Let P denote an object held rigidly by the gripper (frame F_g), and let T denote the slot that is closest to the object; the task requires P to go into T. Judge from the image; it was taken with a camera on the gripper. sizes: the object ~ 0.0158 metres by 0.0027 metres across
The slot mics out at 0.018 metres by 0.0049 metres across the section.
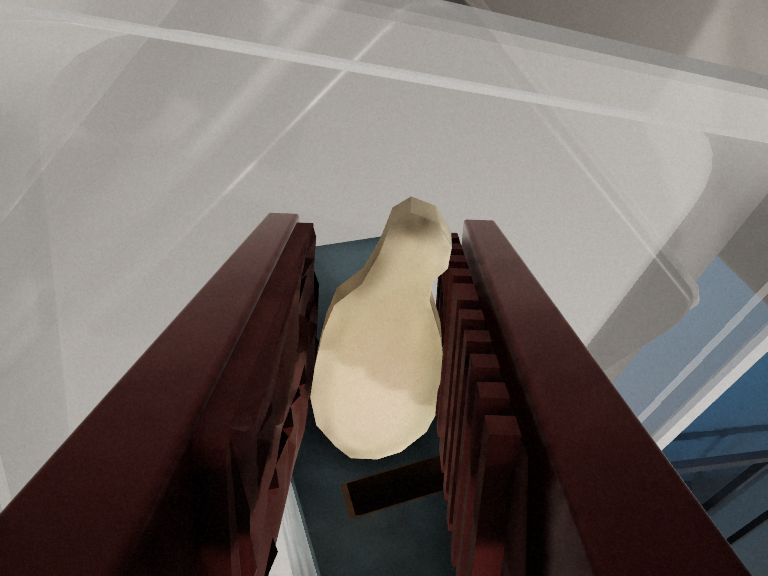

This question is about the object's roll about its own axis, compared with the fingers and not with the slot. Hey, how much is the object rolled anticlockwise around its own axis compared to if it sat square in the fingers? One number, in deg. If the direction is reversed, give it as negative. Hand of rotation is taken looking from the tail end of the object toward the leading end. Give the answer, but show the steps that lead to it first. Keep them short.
Across its leading end, its midline runs from [338, 449] to [396, 453]
Square in the fingers, that would run from [338, 447] to [396, 455]
So it's rolled about 5° anticlockwise
=> 5
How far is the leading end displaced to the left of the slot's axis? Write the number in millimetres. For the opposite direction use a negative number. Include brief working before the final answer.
Leading end at [367, 451], slot at [412, 481]
Gap along the axis ≈ 6.3 mm
Pushed straight in, it lands at [363, 475]
Its miss has a component of 49.4 px to the left
Scale that way ≈ 7.35 px/mm
Offset = 49.4 / 7.35 = 6.7 mm
=> 6.7
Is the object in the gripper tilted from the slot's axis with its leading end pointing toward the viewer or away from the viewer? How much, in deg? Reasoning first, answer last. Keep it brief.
If it were straight, the object would be seen about 31° from end-on
It's seen about 43° from end-on
Its tail end leans 43 - 31 = 12° away from the viewer, so its leading end points toward the viewer
=> 12 degrees toward
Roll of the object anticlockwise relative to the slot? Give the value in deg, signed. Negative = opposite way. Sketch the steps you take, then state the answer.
Across its leading end, its midline runs from [338, 449] to [396, 453]
Matched to the slot, that would run from [339, 457] to [394, 446]
So it's rolled about 18° clockwise
=> -18
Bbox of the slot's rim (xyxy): [344, 449, 478, 516]
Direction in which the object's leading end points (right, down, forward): [-0.15, 0.84, 0.52]
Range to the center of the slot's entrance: 8.6 cm
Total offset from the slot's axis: 6.8 mm
